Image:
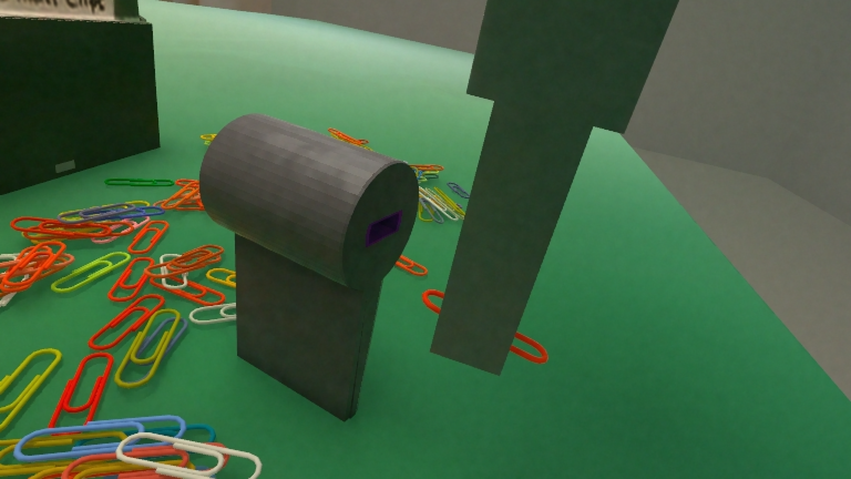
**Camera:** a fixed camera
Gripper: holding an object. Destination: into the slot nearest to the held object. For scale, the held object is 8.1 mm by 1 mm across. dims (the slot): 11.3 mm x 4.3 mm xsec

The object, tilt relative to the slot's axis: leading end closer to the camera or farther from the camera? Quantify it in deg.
19° closer
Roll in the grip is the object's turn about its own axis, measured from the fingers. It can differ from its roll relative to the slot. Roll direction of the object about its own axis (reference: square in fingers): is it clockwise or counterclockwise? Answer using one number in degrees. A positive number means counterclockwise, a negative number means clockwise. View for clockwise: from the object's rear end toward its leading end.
-7
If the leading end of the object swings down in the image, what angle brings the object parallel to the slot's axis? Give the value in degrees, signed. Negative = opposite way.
3
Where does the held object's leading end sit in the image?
(422,293)
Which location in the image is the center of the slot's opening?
(384,227)
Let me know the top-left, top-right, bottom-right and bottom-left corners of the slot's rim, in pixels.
(370,225), (399,212), (396,229), (367,244)
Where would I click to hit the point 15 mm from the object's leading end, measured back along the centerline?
(489,327)
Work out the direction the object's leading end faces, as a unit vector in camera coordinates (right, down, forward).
[-0.89, -0.44, 0.06]
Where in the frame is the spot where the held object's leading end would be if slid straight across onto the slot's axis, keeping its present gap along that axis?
(440,250)
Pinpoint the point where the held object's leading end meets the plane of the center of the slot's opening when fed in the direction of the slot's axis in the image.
(366,268)
